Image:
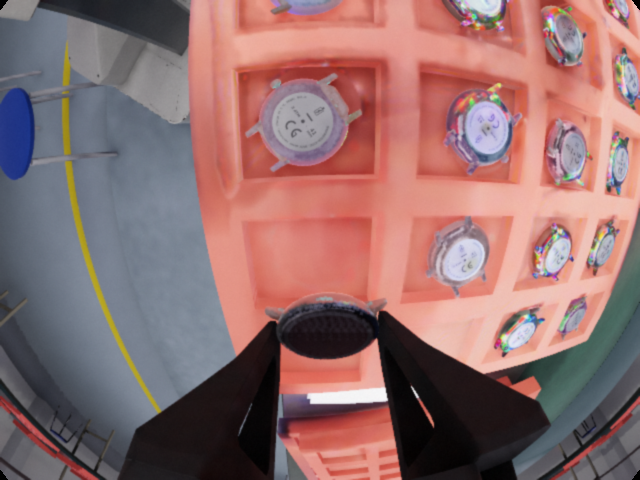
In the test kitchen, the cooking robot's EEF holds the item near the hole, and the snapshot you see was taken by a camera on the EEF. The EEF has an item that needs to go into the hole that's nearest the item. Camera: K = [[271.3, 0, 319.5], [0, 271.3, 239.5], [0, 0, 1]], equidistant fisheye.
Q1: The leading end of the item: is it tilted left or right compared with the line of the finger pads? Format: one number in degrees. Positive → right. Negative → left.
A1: 1.4
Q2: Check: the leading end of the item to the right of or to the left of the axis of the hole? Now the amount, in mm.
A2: right, 8.1 mm
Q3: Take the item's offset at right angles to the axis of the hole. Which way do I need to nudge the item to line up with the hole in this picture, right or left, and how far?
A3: Left, 8.1 mm
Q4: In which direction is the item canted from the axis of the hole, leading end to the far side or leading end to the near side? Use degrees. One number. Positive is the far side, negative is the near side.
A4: -13.6
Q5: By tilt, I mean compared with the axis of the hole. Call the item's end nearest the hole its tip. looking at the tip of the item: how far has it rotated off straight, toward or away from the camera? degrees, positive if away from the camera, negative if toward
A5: -13.6°
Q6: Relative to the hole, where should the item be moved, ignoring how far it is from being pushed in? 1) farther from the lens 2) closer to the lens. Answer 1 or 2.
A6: 2
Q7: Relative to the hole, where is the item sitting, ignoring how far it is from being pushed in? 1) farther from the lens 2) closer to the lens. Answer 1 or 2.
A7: 1
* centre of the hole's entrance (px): (310, 267)
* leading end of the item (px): (327, 317)
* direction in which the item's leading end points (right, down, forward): [-0.01, -0.60, 0.80]
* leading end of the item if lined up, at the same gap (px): (308, 305)
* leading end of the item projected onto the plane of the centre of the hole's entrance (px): (325, 278)
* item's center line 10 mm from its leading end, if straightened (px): (328, 332)
